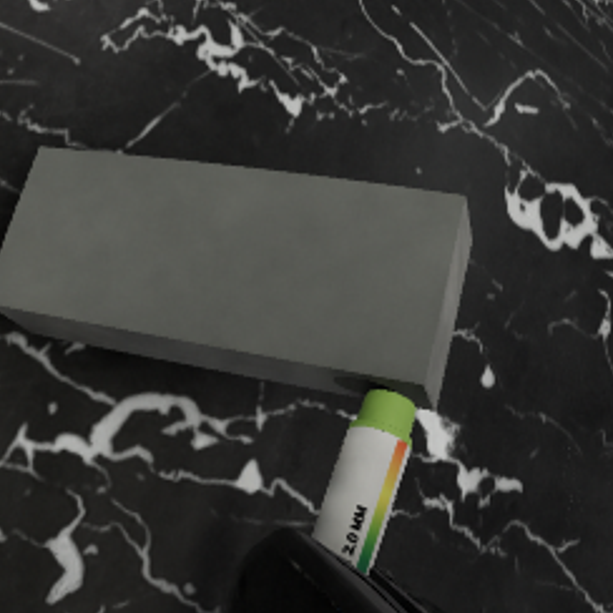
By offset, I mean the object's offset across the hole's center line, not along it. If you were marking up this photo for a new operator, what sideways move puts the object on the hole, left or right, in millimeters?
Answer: Left, 5.2 mm
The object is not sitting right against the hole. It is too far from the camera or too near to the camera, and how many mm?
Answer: Too near to the camera, by 8.8 mm.
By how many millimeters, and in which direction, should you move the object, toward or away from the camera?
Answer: 8.8 mm away from the camera
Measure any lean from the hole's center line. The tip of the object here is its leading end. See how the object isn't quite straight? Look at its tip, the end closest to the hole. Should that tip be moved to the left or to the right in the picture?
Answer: Left
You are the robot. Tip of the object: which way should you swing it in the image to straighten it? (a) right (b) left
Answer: b
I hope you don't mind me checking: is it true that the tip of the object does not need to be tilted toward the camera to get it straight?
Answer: No
